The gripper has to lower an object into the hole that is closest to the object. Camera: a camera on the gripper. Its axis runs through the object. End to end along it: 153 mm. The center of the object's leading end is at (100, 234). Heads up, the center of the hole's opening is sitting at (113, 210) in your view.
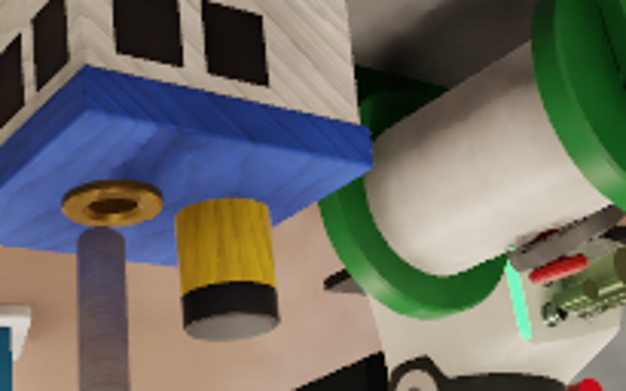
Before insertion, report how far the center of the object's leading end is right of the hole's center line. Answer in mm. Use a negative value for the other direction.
-2.4
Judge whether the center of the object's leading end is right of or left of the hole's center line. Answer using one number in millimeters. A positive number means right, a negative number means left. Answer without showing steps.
-2.4
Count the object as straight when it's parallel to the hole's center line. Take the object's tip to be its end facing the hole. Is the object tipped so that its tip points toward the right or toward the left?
Its tip points toward the right.
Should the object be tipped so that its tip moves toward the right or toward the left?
Its tip should move toward the left.
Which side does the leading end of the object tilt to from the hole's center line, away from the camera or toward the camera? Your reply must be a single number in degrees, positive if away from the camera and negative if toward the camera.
20.9
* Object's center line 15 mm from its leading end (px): (102, 305)
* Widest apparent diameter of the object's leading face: 45 px
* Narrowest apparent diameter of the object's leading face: 29 px
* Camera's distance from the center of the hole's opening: 21.9 cm
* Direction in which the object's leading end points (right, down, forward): [-0.09, -0.83, 0.56]
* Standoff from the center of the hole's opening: 4.5 mm
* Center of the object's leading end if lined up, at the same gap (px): (115, 235)
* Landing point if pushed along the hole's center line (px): (99, 209)
